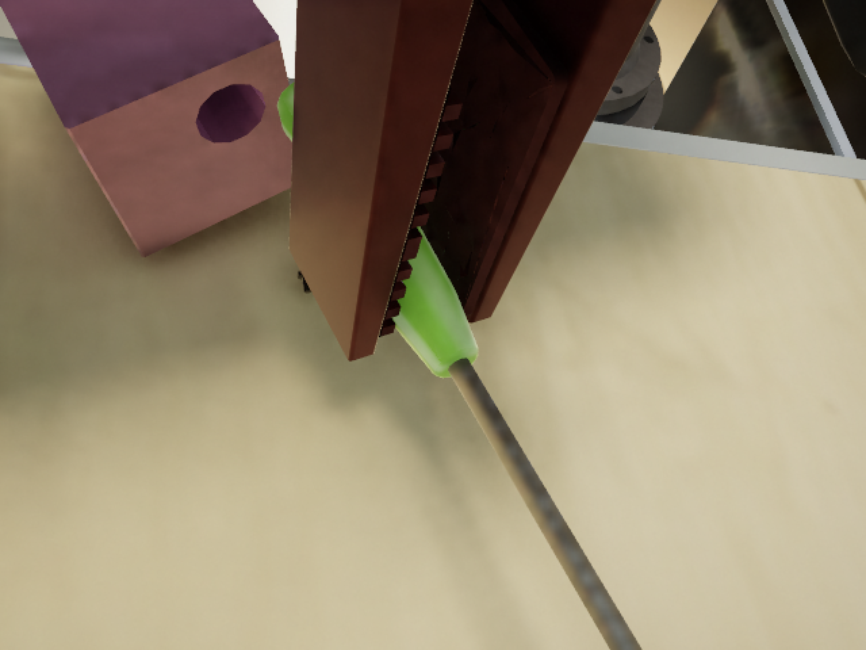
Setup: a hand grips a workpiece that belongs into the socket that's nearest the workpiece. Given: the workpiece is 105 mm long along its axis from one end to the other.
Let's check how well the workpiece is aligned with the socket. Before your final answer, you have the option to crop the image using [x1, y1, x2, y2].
[170, 0, 410, 240]
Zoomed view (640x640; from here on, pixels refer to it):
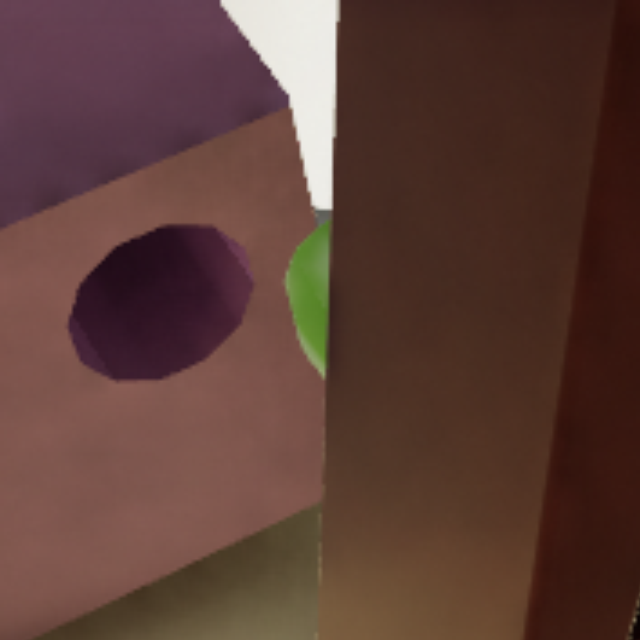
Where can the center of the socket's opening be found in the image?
x=162, y=305
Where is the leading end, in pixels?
x=349, y=263
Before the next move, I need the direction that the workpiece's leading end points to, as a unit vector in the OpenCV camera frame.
[-0.45, -0.77, 0.45]
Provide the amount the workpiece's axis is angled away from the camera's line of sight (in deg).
45
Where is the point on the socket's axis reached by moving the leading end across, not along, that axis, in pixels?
x=213, y=381
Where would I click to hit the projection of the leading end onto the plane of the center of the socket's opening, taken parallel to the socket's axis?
x=295, y=189
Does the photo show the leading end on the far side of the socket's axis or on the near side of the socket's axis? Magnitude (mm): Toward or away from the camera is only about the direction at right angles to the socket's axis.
1.9 mm to the near side
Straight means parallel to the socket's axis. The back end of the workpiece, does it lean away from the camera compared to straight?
No
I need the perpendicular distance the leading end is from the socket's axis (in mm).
11.4
